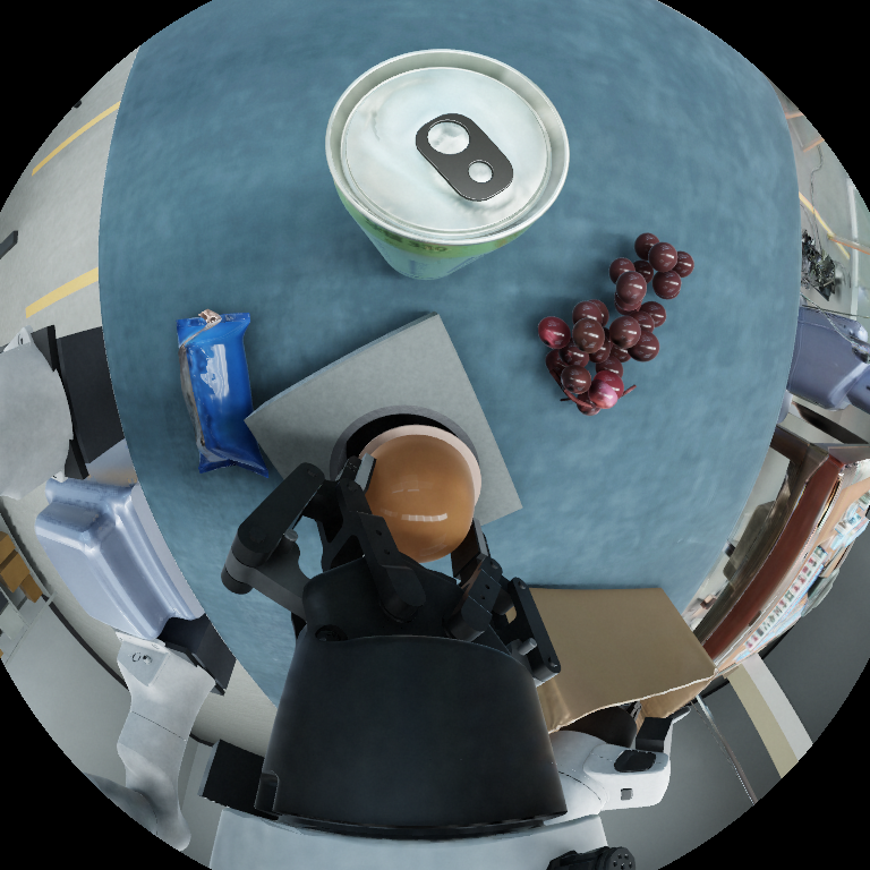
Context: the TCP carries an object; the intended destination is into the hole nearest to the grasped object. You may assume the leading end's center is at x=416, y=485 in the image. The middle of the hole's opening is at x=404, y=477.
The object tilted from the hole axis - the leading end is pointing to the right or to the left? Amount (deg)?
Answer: Right, 1.6 deg
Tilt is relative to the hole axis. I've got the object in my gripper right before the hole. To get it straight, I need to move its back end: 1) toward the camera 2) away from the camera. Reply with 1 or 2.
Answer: 2
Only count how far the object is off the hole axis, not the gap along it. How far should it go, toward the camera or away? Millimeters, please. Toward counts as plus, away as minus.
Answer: +4 mm
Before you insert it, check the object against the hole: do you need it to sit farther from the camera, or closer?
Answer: Closer
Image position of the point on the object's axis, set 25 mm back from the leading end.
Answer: x=416, y=507
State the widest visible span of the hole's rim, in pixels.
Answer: 134 px
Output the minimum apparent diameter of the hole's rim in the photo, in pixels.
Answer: 115 px
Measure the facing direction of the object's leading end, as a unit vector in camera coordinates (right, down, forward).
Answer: [-0.04, -0.36, 0.93]
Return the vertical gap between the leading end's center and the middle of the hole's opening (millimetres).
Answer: 4 mm
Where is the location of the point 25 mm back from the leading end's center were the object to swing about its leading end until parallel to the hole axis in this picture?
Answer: x=417, y=509
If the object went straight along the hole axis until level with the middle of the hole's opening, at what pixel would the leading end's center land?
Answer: x=416, y=482
